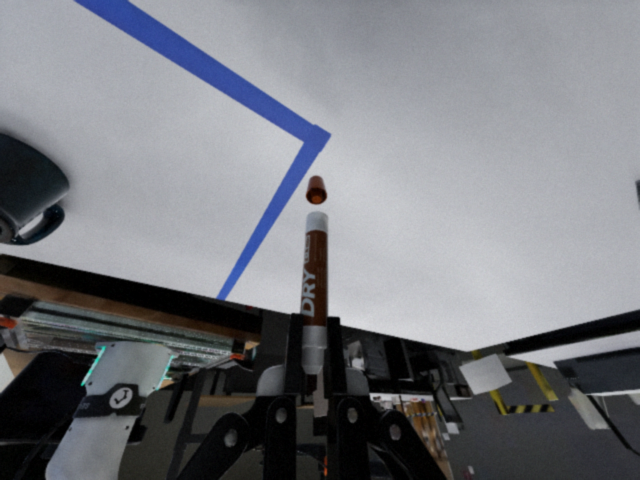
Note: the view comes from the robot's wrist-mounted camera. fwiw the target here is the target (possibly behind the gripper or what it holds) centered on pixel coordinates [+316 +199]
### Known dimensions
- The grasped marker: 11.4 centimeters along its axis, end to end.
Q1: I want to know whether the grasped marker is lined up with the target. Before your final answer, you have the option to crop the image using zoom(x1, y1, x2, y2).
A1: zoom(260, 170, 360, 270)
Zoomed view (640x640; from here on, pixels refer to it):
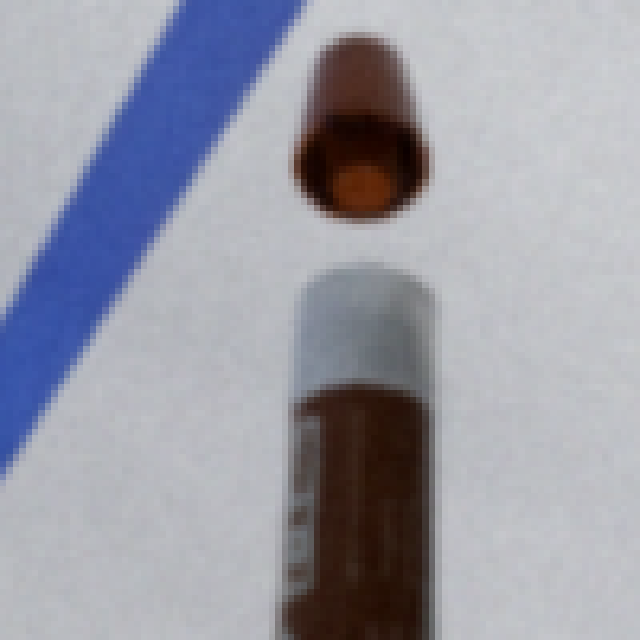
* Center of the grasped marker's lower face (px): (366,308)
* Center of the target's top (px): (362,190)
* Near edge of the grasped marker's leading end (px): (365,262)
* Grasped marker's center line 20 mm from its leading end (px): (362,445)
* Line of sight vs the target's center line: 37°
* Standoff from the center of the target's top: 24 mm
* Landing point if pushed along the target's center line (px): (363,190)
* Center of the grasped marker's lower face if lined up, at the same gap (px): (365,308)
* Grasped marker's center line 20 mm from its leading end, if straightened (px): (370,424)
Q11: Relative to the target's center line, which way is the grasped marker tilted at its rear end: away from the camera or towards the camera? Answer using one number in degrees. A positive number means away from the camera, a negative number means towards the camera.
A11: 11
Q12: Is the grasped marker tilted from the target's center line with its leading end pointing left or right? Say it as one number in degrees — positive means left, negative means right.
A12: -3
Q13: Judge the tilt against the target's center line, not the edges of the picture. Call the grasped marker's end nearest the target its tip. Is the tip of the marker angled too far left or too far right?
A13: Too far right
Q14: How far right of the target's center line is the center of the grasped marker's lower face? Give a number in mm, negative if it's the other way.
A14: 0
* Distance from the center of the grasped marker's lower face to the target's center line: 0 mm
